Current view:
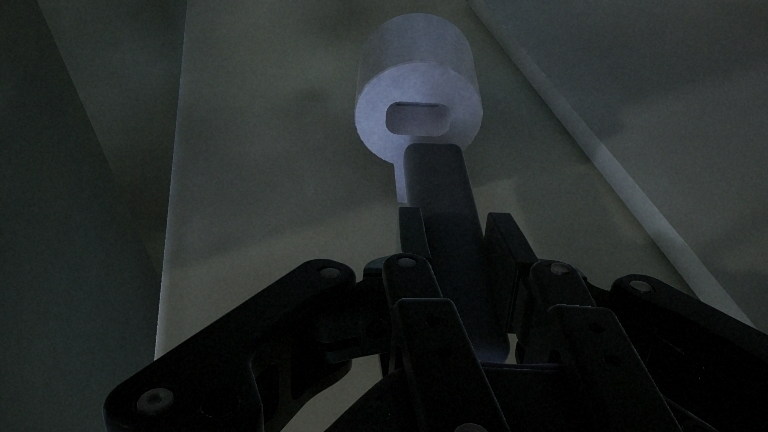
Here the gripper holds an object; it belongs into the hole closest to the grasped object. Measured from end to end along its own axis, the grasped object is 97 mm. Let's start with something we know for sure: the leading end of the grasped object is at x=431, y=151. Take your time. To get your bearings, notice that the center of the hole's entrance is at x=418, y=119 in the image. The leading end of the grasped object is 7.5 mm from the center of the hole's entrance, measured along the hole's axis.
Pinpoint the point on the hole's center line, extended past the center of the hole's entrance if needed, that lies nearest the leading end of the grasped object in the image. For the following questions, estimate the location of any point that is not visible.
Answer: x=418, y=130
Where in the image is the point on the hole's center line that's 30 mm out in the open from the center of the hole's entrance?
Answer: x=420, y=168
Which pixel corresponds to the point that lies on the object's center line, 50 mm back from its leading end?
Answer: x=447, y=242
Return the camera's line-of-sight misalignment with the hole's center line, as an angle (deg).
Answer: 36°
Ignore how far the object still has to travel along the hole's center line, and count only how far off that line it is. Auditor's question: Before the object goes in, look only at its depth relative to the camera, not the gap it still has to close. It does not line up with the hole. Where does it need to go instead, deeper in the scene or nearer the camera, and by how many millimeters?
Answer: Nearer the camera, 11.0 mm
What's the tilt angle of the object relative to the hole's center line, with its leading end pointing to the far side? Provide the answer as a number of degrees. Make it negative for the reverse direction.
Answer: +1
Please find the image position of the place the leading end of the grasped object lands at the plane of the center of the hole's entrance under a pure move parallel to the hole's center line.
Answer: x=430, y=140
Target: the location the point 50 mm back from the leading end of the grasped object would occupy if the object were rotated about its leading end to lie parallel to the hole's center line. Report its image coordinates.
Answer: x=438, y=245
